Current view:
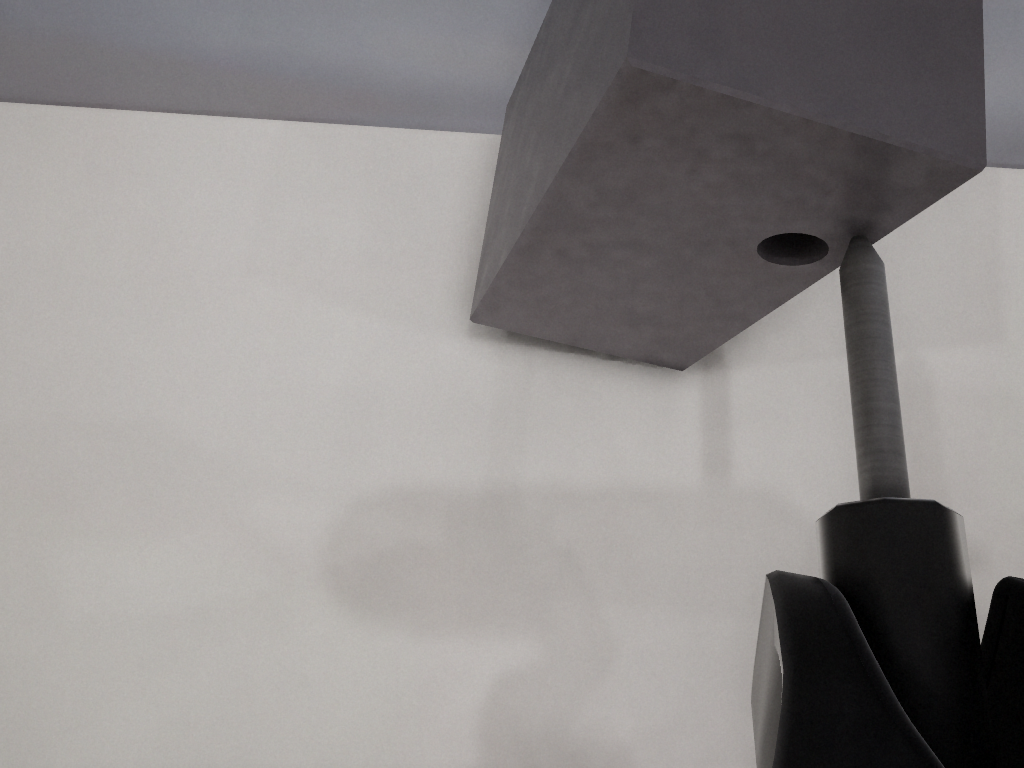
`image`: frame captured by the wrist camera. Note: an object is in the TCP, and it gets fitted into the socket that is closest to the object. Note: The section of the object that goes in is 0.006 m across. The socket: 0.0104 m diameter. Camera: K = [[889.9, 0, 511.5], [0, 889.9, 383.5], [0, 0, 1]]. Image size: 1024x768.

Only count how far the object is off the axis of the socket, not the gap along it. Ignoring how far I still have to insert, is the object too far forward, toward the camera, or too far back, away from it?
It's too far forward.

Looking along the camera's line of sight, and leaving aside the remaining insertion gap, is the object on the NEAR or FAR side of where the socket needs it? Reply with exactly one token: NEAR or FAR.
NEAR

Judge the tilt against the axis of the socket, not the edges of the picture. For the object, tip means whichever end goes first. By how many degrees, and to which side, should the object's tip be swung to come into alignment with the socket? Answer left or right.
5.9 degrees, right

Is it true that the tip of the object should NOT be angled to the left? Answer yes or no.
yes

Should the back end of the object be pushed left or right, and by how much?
Left, 5.9°

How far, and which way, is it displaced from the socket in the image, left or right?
9.1 mm right

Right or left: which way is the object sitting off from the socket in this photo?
right
